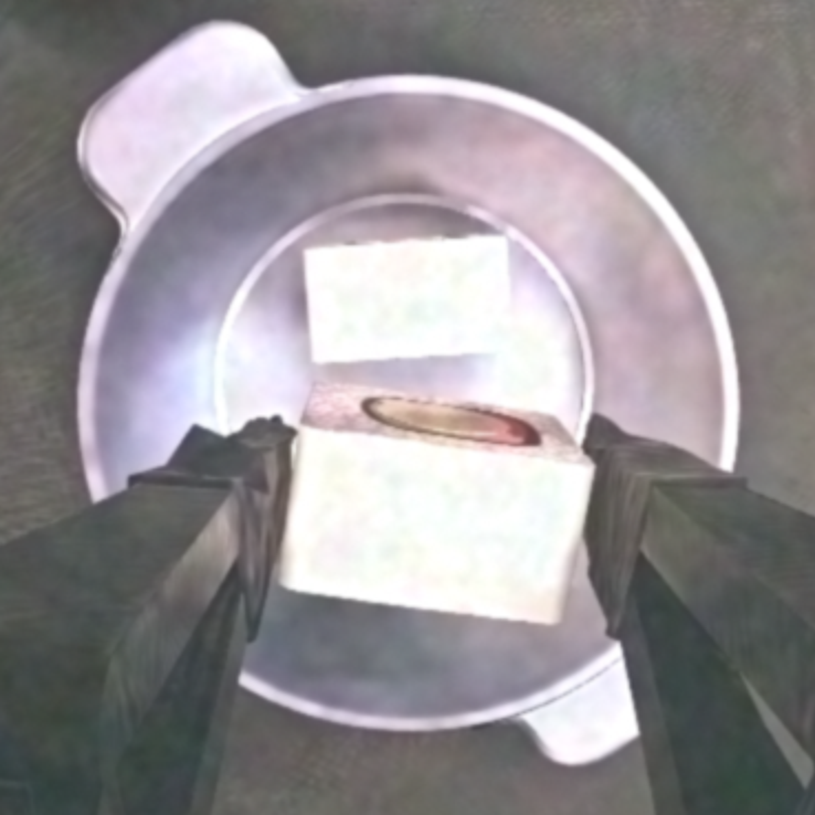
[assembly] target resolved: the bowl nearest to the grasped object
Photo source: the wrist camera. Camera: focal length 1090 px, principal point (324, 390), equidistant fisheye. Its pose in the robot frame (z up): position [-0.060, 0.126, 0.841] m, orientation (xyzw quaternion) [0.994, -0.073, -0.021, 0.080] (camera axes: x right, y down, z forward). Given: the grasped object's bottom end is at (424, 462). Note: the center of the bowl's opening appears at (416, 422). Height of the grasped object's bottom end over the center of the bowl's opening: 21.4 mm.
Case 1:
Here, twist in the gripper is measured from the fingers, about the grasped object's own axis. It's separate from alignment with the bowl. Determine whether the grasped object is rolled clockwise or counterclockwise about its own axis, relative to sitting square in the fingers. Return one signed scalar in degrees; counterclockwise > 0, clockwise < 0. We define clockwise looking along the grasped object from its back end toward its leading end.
-7

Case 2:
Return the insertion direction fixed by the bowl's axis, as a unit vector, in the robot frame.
[0.00, 0.00, -1.00]

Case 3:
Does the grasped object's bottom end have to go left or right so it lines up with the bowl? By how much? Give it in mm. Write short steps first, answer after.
Leading end at (424, 462), bowl at (416, 422)
Gap along the axis ≈ 21.4 mm
Pushed straight in, it lands at (417, 434)
Its miss has a component of 1.7 px right
Scale that way ≈ 5.73 px/mm
Offset = 1.7 / 5.73 = 0.3 mm
=> 0.3 mm left

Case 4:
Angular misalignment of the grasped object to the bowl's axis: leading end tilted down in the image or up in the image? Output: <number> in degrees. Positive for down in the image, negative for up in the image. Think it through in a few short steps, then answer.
Leading end at (424, 462)
30 mm back along its center line: (438, 516)
If it were straight, that would be at (439, 515)
The difference has a component of 0.4 px down in the image
At about 7.49 px/mm, that's 0.4 / 7.49 = 0.1 mm
Its back end leans asin(0.1 / 30) = 0° that way
=> 0

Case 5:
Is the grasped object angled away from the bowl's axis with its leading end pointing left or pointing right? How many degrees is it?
0 degrees

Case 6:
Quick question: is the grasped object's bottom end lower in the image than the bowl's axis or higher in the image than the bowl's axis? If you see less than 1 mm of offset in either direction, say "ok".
lower

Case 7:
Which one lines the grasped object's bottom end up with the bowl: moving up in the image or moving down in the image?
up
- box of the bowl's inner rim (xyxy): [93, 93, 722, 718]
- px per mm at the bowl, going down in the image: 5.6
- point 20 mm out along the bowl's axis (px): (422, 447)
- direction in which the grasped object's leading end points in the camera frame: [0.03, -0.16, 0.99]
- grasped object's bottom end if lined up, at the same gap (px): (423, 449)
